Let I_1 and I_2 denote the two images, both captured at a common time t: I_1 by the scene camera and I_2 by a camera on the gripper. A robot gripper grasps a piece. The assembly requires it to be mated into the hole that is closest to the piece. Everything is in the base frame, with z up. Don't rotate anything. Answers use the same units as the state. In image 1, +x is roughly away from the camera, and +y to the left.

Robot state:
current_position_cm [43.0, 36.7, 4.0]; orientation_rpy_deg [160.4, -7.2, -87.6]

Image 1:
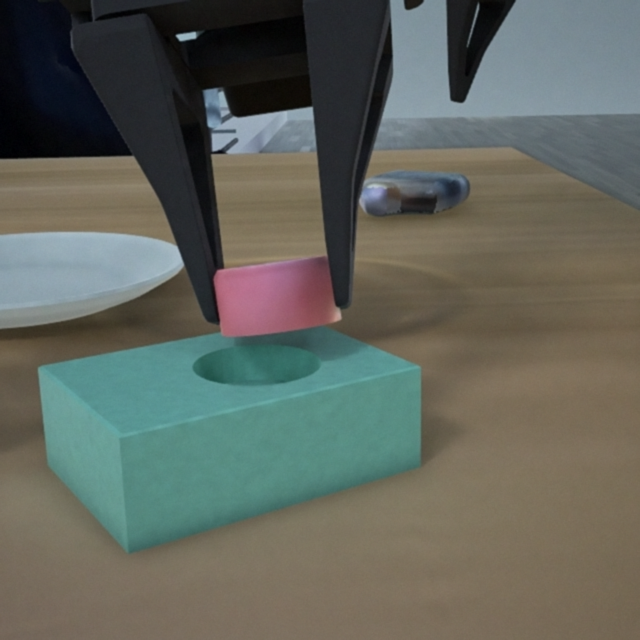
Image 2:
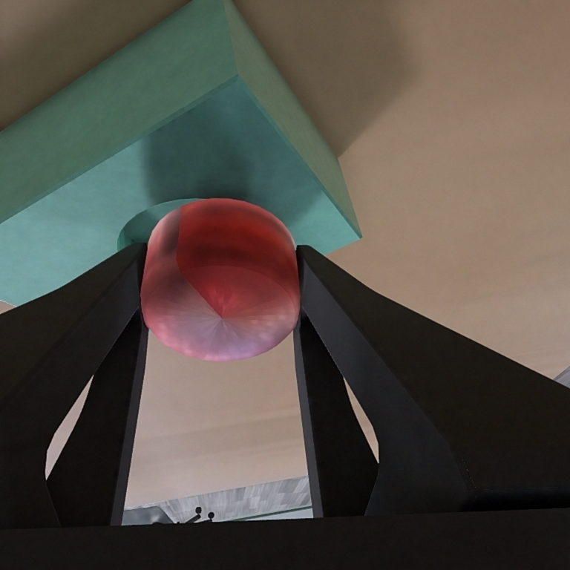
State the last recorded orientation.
[160.4, -7.2, -87.6]

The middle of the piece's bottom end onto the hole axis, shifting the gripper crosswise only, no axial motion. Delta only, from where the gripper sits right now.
[-0.7, 0.6, 0.0]
